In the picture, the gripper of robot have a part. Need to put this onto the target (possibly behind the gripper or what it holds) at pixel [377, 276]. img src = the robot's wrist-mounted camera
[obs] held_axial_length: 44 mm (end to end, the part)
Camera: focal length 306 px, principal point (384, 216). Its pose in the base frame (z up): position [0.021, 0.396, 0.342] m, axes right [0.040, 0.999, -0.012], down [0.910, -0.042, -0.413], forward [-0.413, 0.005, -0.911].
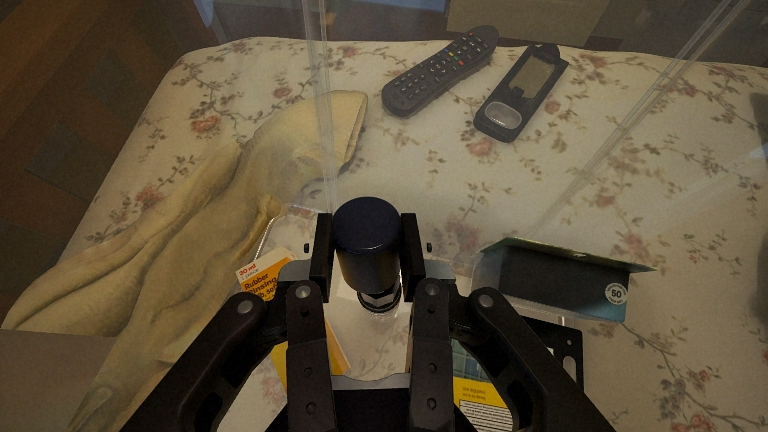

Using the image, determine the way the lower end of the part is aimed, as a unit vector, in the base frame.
[0.23, 0.00, -0.97]
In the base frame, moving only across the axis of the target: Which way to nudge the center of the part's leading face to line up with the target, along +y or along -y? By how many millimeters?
+y, 3.2 mm
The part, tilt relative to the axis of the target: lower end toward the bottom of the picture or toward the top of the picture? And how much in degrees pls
Down, 13°
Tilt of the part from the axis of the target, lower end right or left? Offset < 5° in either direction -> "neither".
neither
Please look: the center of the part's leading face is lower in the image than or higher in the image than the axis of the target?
Higher
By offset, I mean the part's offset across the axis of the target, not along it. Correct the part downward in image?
Yes
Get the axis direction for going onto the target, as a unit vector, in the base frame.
[0.00, 0.00, -1.00]
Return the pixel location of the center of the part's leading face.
(371, 266)
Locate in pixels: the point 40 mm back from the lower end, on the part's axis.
(366, 226)
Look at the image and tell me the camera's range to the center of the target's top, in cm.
19.8 cm
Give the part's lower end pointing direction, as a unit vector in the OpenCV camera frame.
[0.03, 0.61, 0.79]
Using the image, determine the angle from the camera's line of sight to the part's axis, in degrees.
29°
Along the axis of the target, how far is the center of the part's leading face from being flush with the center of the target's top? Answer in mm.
Unclear from nearly end-on: about 8 to 29 mm. A look from the side would settle it.
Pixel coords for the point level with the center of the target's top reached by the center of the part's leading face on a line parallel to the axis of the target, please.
(372, 273)
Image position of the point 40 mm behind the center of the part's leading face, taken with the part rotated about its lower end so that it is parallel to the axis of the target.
(366, 243)
